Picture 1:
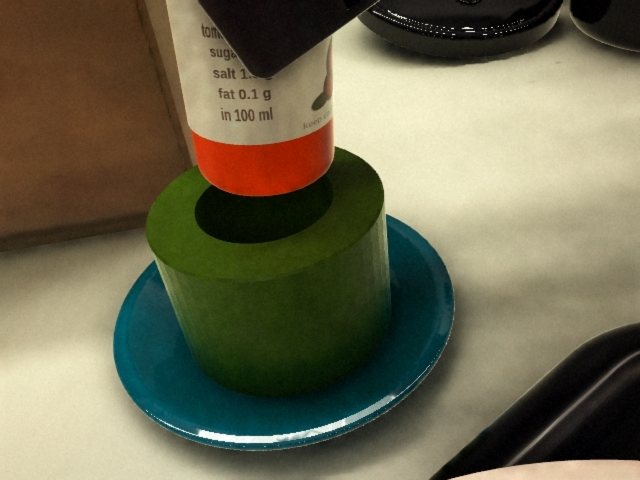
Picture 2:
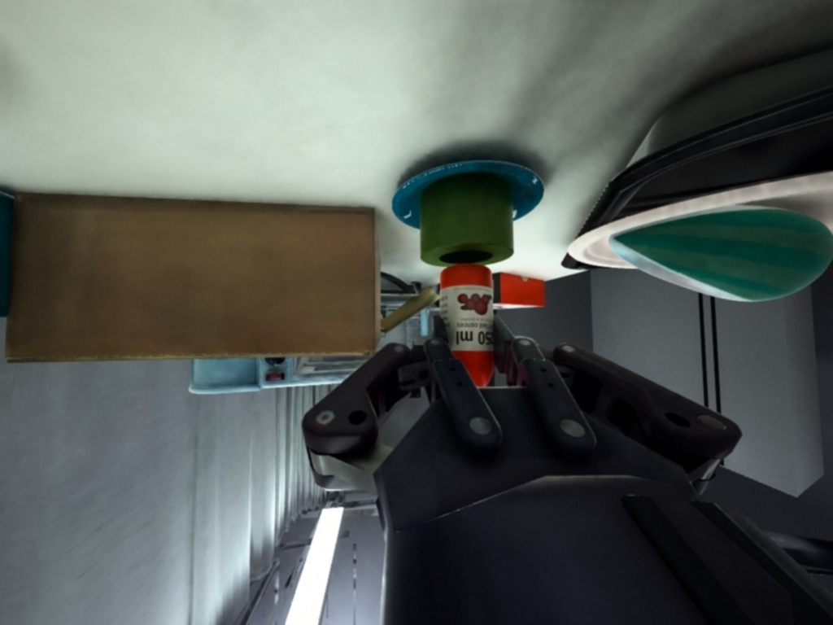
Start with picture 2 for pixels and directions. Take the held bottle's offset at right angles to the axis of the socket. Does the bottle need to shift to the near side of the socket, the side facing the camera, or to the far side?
far
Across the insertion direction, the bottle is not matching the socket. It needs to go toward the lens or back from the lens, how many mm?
Back from the lens, 2.5 mm.
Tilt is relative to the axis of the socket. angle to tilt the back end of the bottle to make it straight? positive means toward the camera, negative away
-6°
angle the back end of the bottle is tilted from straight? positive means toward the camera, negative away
+6°
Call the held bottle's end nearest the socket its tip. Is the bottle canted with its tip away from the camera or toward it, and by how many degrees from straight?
Tip away from the camera, 6°
